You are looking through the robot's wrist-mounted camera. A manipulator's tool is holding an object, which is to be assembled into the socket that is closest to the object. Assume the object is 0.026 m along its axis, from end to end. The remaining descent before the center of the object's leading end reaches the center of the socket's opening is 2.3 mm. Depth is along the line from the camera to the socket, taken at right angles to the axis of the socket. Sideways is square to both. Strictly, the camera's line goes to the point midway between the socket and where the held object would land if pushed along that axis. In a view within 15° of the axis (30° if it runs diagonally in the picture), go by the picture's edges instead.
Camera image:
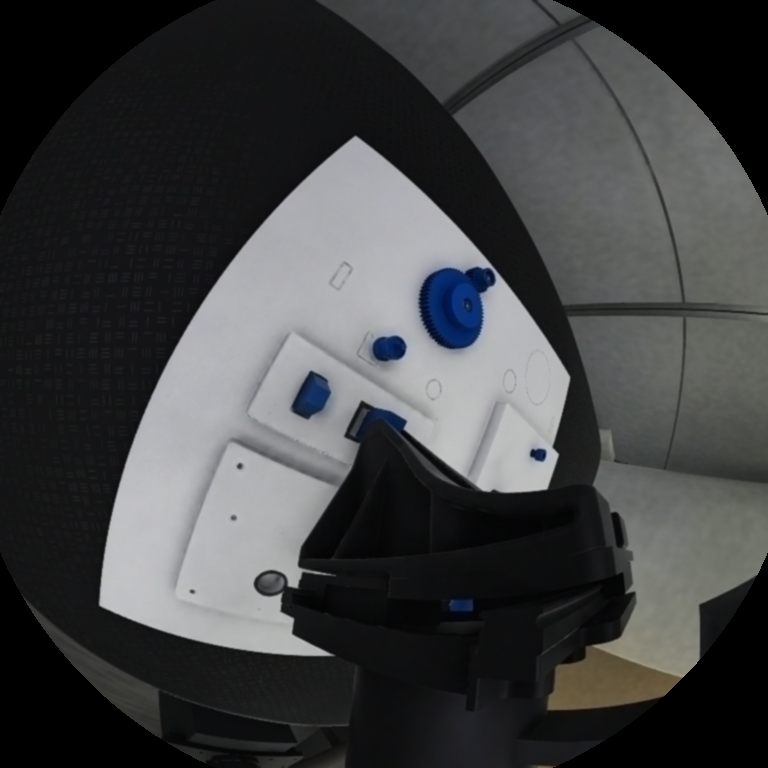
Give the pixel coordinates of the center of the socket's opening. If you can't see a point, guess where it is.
[362, 423]

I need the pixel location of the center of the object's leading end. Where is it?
[366, 426]

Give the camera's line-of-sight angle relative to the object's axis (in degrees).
28°

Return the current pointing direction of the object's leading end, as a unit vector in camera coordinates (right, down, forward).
[-0.50, -0.03, 0.87]

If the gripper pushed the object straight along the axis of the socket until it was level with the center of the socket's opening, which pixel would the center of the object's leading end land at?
[364, 425]

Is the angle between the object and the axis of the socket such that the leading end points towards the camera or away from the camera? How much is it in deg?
away, 2°

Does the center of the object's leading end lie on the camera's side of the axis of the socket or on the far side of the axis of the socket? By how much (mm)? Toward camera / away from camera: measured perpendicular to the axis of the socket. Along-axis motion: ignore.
far side, 1.7 mm
